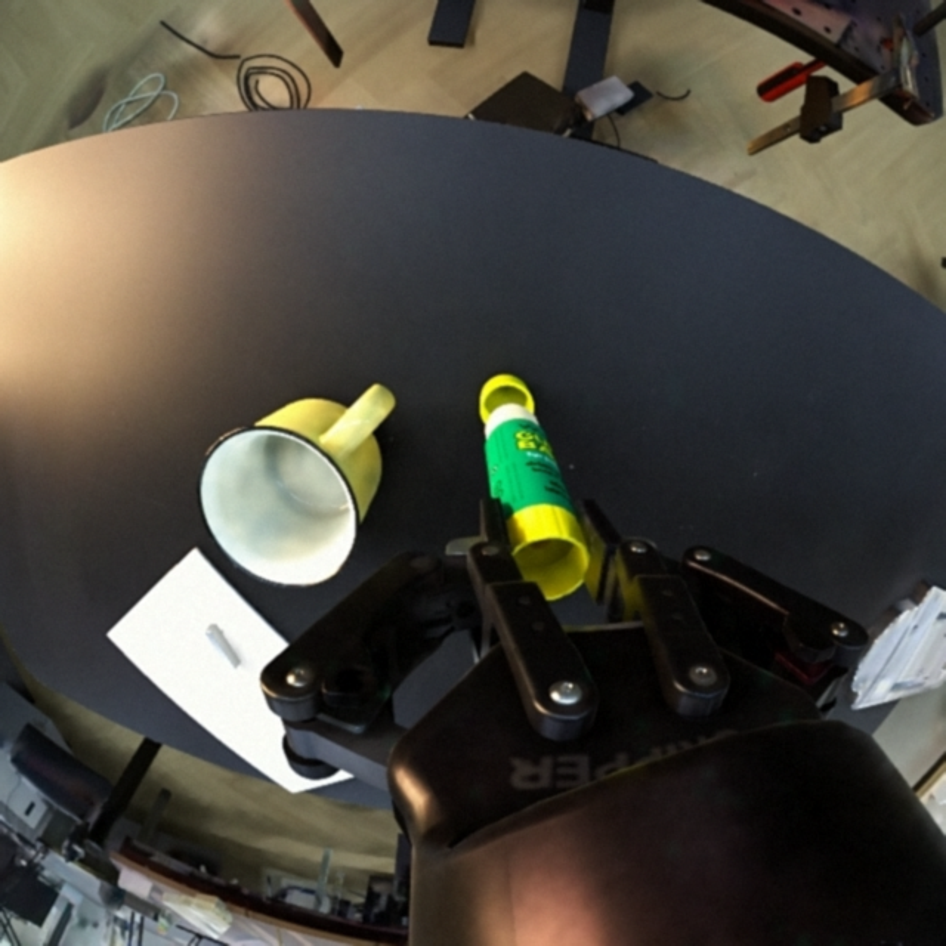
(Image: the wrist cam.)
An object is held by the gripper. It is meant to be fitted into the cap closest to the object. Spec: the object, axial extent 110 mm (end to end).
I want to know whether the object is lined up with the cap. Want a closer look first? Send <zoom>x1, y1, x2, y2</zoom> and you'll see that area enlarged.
<zoom>410, 350, 610, 550</zoom>
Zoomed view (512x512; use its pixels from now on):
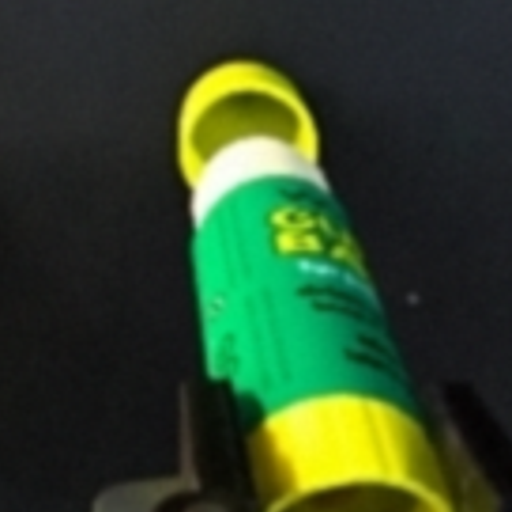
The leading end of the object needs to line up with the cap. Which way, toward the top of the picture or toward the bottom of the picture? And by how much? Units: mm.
2.7 mm up
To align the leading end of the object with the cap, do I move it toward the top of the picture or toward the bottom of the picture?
Up
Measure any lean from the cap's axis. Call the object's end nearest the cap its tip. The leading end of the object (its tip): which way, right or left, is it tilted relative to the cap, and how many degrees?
Left, 4°
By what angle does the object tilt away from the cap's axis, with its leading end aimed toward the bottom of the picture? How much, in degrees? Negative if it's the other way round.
-10
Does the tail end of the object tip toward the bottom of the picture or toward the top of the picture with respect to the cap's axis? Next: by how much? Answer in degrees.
10° down
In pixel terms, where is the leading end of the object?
(258,192)
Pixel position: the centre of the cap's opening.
(248,149)
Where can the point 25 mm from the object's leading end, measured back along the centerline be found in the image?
(273,250)
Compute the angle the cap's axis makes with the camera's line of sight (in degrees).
14
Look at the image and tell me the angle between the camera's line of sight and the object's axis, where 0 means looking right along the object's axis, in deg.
26
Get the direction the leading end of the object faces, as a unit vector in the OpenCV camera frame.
[-0.04, -0.51, 0.86]
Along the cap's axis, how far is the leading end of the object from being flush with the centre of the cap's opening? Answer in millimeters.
Hard to tell from nearly end-on: roughly 11 to 40 mm. A side view would help.
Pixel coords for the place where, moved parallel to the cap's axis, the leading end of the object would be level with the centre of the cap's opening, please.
(252,161)
